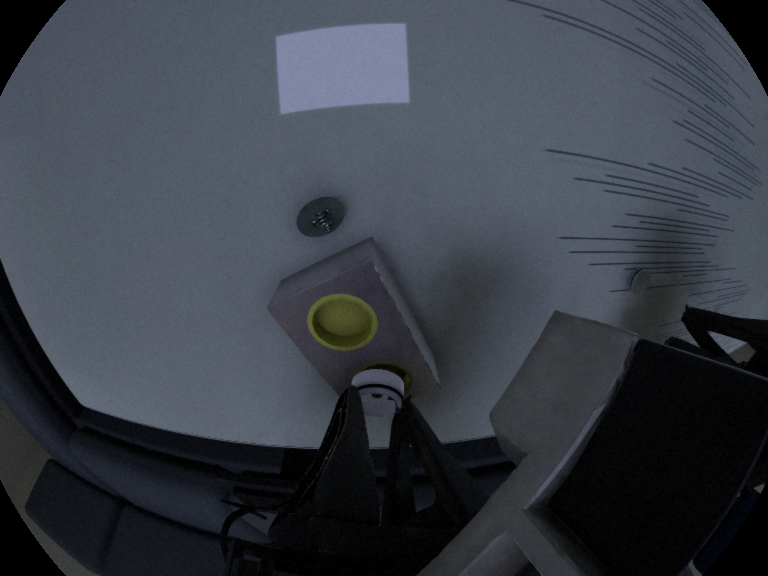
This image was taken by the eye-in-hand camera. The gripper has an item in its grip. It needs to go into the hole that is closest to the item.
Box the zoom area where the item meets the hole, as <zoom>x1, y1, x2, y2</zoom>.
<zoom>300, 330, 410, 440</zoom>
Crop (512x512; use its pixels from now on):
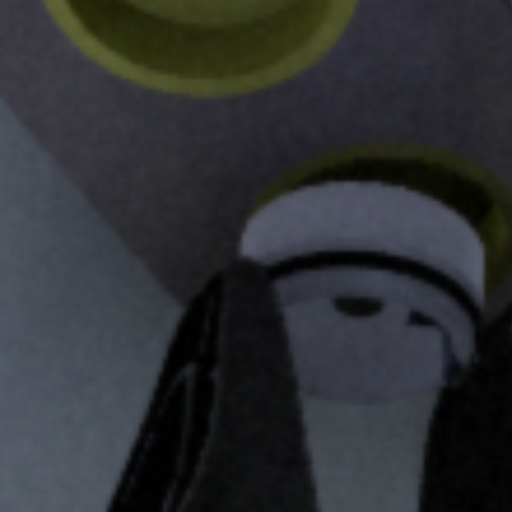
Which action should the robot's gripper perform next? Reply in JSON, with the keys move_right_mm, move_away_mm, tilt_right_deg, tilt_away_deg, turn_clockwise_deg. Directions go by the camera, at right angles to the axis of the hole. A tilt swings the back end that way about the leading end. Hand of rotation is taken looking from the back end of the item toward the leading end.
{"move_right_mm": 2.7, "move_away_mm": 4.0, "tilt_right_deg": 4, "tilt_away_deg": -7, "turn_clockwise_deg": 0}
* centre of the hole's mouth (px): (385, 241)
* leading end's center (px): (362, 252)
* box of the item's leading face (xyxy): [242, 179, 481, 315]
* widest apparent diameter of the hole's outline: 240 px
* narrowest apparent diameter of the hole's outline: 158 px
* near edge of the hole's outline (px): (383, 157)
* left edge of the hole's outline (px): (265, 244)
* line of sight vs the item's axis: 55°
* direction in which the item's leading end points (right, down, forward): [0.04, -0.59, 0.80]
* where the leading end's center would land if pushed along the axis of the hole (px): (361, 219)
